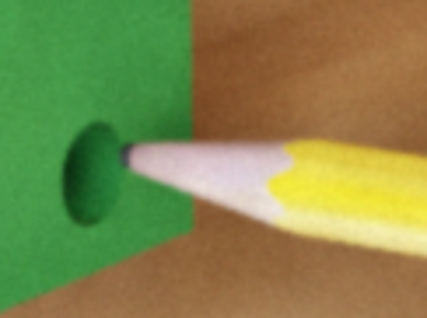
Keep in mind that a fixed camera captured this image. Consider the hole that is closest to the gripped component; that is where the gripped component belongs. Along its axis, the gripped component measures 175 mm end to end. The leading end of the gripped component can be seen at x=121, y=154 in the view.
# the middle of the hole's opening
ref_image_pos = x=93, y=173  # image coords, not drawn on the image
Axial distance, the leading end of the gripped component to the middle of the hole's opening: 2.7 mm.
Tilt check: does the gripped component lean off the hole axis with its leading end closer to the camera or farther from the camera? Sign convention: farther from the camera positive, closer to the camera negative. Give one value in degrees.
-4
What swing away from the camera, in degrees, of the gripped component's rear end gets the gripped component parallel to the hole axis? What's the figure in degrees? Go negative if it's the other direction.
-4
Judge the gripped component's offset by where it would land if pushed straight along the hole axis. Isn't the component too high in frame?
Yes
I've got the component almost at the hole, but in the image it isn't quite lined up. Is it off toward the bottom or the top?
top
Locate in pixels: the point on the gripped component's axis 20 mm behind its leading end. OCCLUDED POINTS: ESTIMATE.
x=337, y=195
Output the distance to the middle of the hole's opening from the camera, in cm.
32.0 cm
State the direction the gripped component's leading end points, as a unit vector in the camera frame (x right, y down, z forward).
[-0.83, -0.17, 0.54]
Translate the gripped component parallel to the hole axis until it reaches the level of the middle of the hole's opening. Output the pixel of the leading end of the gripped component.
x=94, y=148
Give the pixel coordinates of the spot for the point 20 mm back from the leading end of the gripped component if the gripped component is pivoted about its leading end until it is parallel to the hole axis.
x=327, y=196
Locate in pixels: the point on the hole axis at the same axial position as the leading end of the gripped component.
x=120, y=179
